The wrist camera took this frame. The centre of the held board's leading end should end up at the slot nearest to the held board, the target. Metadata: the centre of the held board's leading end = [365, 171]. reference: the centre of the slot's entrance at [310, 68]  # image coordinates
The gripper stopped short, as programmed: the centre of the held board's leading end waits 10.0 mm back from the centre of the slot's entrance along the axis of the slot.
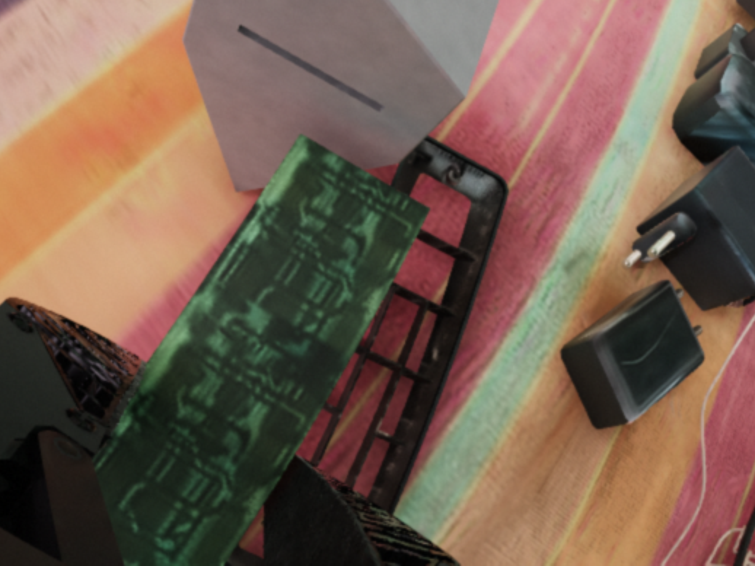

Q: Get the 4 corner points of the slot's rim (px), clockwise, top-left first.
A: [240, 24], [385, 106], [380, 112], [237, 31]
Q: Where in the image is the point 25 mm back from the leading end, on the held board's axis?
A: [320, 248]
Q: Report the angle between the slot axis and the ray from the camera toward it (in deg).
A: 56 deg
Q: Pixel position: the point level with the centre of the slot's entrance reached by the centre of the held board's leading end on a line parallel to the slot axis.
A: [378, 142]
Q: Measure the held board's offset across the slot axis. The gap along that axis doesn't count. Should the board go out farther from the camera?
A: No
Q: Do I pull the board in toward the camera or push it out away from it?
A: Pull it in toward the camera, 17 mm.
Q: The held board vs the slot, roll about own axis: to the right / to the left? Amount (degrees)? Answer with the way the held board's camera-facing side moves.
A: Left, 6 deg
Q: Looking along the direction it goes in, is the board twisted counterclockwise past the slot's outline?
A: Yes.
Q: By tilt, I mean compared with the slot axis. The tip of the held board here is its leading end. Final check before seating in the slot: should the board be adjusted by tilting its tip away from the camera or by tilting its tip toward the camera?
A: It should be adjusted by tilting its tip 3° away from the camera.
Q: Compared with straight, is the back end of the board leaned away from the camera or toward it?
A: Away from the camera
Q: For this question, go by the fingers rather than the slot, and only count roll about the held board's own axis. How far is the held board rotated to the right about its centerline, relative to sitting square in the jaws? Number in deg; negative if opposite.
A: -9
